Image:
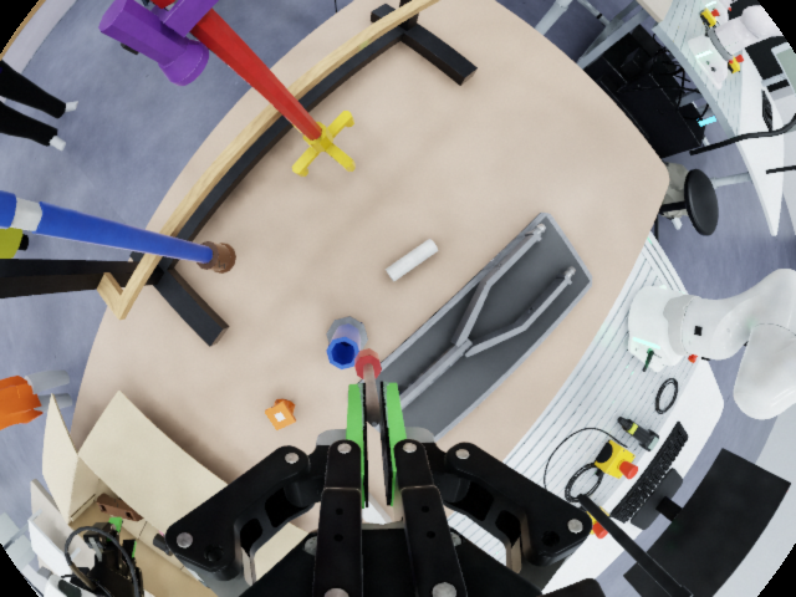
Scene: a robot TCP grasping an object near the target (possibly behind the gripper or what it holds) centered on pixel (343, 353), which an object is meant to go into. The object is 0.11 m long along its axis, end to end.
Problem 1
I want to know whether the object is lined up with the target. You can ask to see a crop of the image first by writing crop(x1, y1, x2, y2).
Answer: crop(290, 300, 420, 430)
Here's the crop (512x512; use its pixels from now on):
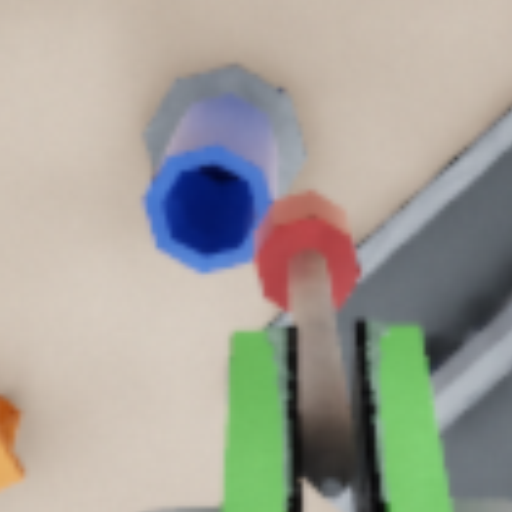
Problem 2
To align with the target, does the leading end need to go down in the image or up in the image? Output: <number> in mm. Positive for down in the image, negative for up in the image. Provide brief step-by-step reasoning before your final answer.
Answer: Leading end at (304, 237), target at (209, 210)
Gap along the axis ≈ 53.2 mm
Pushed straight in, it lands at (301, 178)
Its miss has a component of 30.9 px up in the image
Scale that way ≈ 4.1 px/mm
Offset = 30.9 / 4.1 = 7.5 mm
So: 7.5
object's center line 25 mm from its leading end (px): (308, 274)
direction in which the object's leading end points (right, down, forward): [-0.12, -0.07, 0.99]
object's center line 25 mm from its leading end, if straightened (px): (307, 275)
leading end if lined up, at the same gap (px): (194, 276)
